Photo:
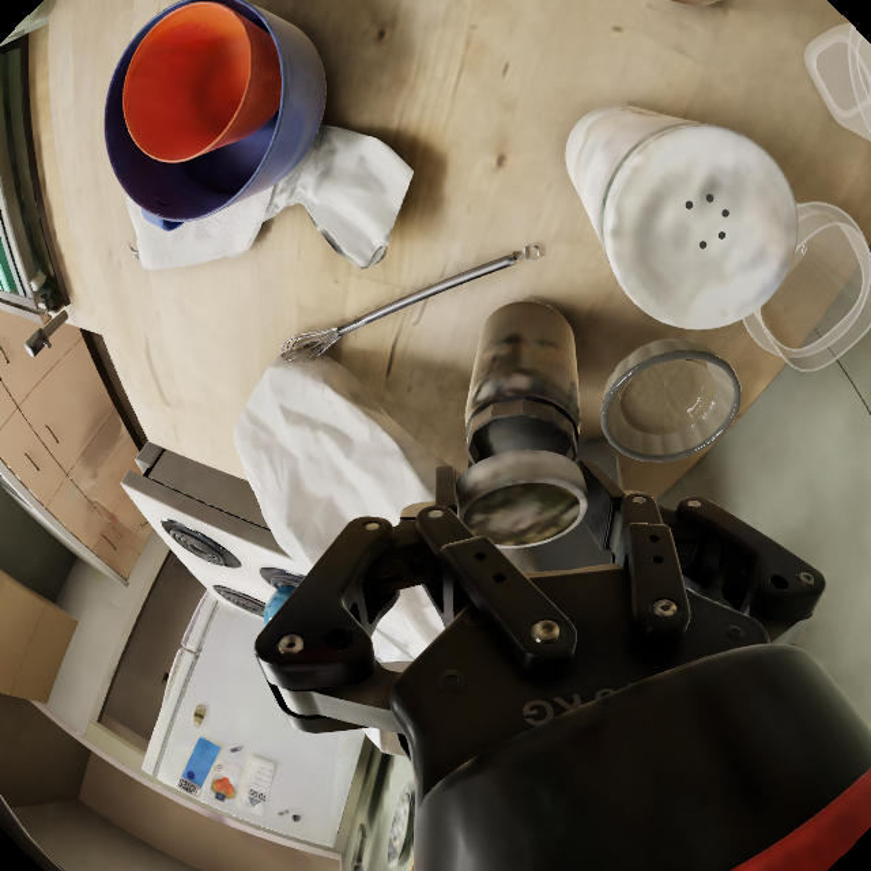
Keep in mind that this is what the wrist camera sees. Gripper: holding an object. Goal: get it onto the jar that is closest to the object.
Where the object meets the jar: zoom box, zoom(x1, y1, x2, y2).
zoom(430, 390, 620, 580)
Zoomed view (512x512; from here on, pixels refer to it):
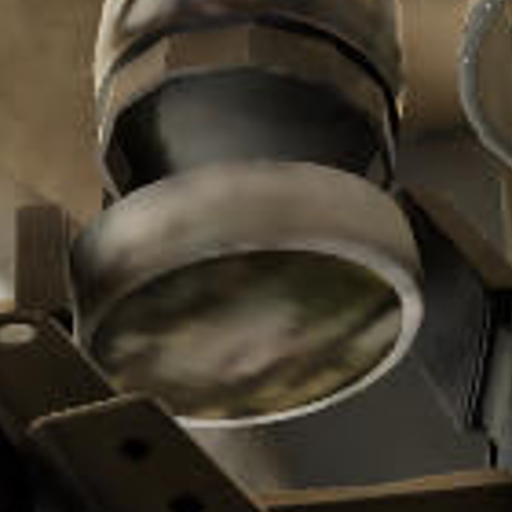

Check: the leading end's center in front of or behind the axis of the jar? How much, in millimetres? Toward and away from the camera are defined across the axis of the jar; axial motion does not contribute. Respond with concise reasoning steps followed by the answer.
Leading end at [238, 276], jar at [244, 169]
Gap along the axis ≈ 19.4 mm
Pushed straight on, it lands at [246, 177]
Its miss has a component of 7.6 px away from the viewer
Scale that way ≈ 4.02 px/mm
Offset = 7.6 / 4.02 = 1.9 mm
=> 1.9 mm behind

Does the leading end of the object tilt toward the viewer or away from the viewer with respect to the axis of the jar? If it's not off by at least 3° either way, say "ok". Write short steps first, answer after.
Leading end at [238, 276]
10 mm back along its center line: [245, 333]
If it were straight, that would be at [232, 333]
The difference has a component of 0.2 px toward the viewer
At about 3.63 px/mm, that's 0.2 / 3.63 = 0.1 mm
Its back end leans asin(0.1 / 10) = 1° that way, so its leading end points away from the viewer
=> ok

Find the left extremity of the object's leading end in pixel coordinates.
[56, 288]

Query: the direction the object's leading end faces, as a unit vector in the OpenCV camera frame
[0.01, -0.73, 0.68]
